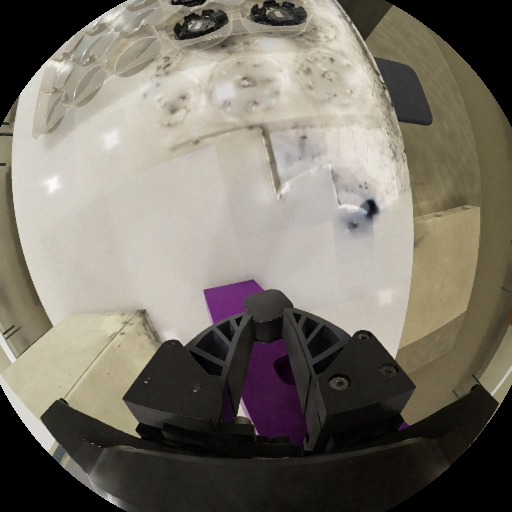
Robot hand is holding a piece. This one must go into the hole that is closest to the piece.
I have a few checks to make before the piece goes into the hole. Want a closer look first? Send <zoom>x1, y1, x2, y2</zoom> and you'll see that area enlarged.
<zoom>210, 280, 350, 420</zoom>
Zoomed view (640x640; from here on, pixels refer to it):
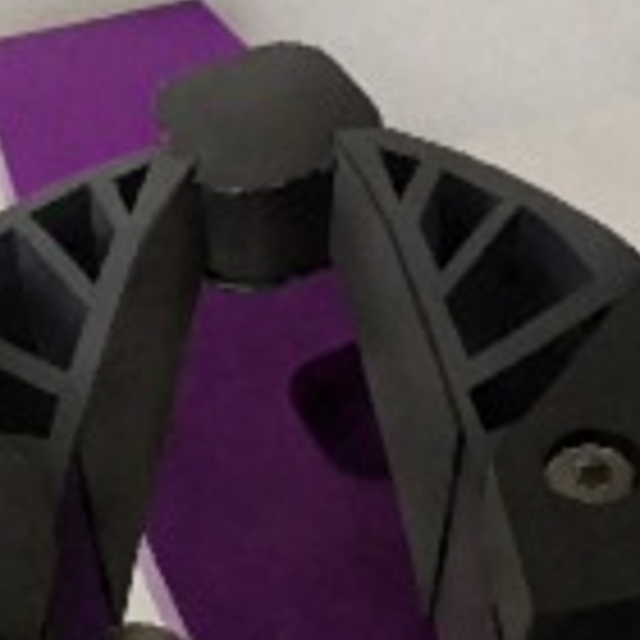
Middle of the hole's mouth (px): (392, 398)
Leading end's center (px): (269, 217)
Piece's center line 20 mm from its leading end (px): (264, 114)
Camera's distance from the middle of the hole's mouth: 14.3 cm
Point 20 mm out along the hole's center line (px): (399, 306)
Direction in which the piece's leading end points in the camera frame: [0.07, 0.90, 0.44]
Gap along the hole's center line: 26.5 mm
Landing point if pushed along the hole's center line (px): (274, 342)
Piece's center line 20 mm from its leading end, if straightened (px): (263, 100)

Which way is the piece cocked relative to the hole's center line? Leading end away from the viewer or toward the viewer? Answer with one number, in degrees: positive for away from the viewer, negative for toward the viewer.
9

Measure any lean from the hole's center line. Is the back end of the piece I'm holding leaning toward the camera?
Yes.

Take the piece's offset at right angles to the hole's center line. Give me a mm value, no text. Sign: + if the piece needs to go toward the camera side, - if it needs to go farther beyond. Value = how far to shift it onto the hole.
12.5

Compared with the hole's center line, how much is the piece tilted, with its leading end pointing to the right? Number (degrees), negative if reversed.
-1
